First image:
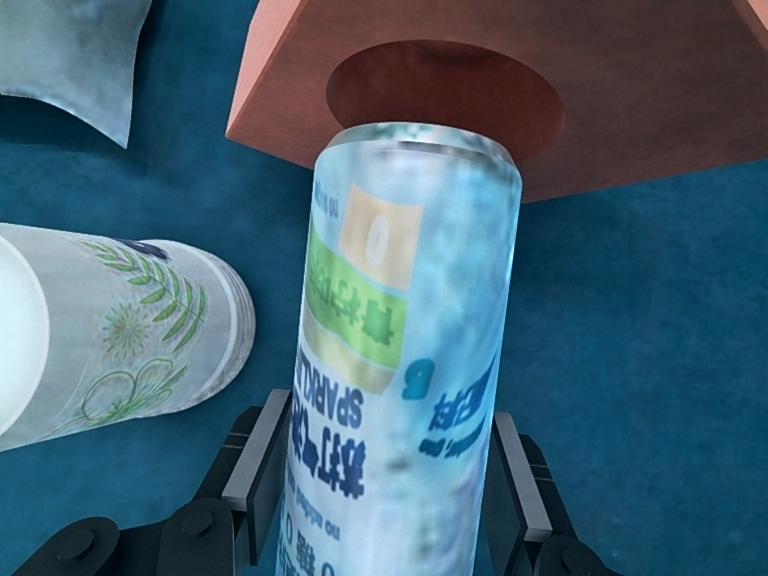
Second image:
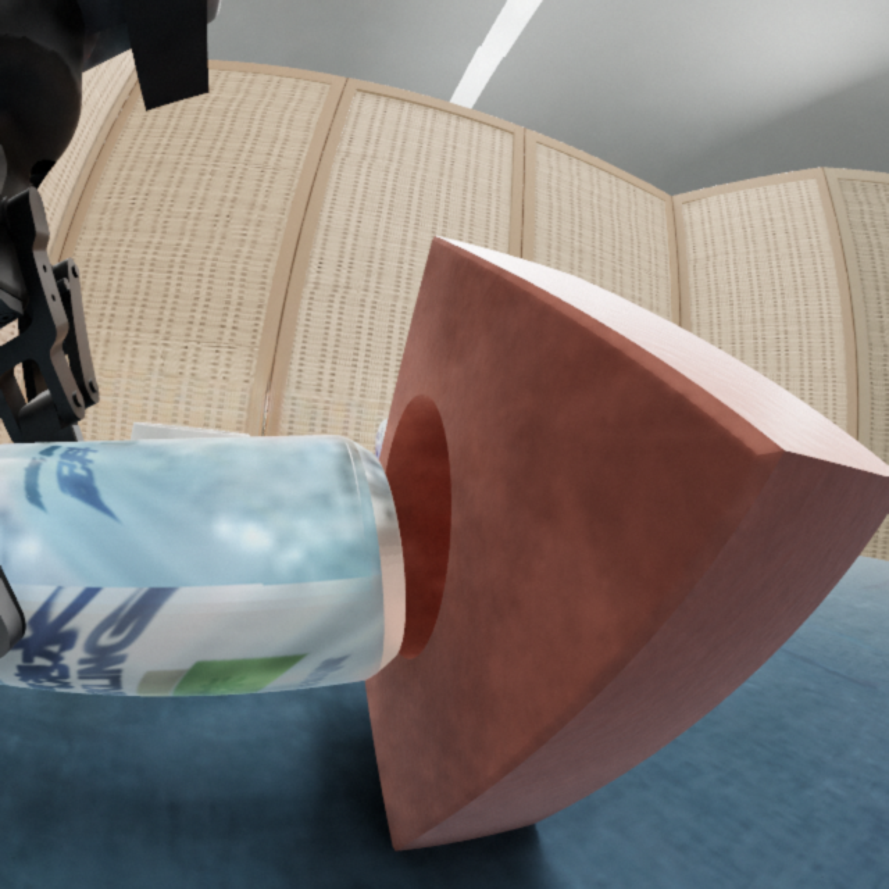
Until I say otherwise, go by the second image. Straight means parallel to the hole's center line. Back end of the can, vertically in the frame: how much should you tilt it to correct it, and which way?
8°, up
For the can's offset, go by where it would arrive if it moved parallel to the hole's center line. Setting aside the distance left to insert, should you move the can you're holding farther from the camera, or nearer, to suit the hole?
Nearer
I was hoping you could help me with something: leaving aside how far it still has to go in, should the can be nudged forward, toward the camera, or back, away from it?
forward
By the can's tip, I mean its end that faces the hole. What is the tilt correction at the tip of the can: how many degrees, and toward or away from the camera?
3° toward the camera
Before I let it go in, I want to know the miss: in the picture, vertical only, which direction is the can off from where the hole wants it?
Down
